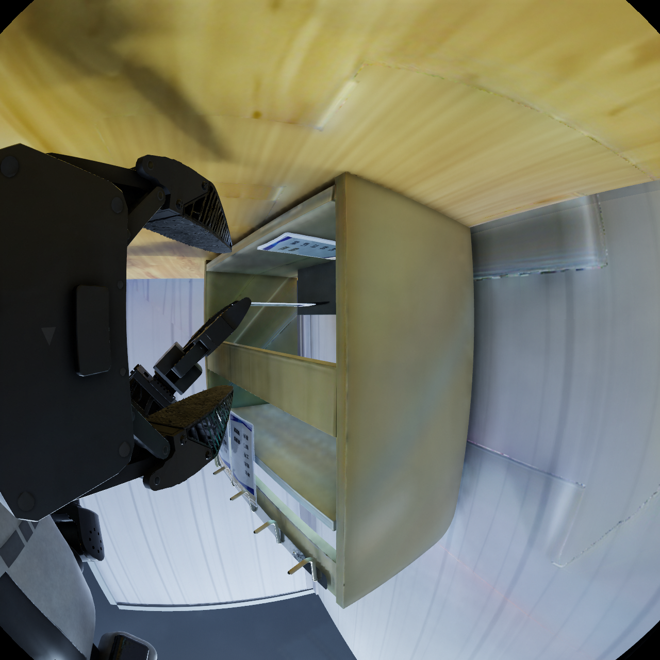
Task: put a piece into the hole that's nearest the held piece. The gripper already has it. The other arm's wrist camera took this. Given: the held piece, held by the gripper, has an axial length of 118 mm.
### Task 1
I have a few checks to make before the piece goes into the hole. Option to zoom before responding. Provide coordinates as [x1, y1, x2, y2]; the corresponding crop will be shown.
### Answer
[220, 240, 360, 380]
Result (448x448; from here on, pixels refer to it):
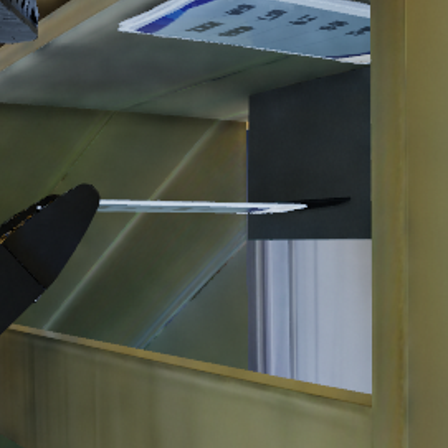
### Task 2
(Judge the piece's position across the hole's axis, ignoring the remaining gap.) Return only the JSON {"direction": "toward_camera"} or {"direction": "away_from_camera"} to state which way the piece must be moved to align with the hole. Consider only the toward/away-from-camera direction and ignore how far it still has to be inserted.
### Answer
{"direction": "toward_camera"}
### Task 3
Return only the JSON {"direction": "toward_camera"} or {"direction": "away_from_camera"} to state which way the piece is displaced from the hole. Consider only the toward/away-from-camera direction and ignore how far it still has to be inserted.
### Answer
{"direction": "away_from_camera"}
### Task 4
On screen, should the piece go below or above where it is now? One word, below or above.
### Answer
above
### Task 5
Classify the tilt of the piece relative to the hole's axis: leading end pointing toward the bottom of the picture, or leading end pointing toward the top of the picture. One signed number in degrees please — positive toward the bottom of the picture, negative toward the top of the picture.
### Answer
0
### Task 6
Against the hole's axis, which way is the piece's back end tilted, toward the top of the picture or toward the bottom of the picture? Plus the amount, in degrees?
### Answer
0°
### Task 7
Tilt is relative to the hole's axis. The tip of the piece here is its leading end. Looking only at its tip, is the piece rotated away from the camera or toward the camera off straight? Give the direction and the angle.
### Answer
Toward the camera, 9°
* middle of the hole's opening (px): [305, 204]
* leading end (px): [278, 209]
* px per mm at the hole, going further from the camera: 1.1
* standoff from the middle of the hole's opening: 5.7 mm
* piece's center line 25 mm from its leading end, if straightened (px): [236, 208]
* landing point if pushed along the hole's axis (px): [288, 210]
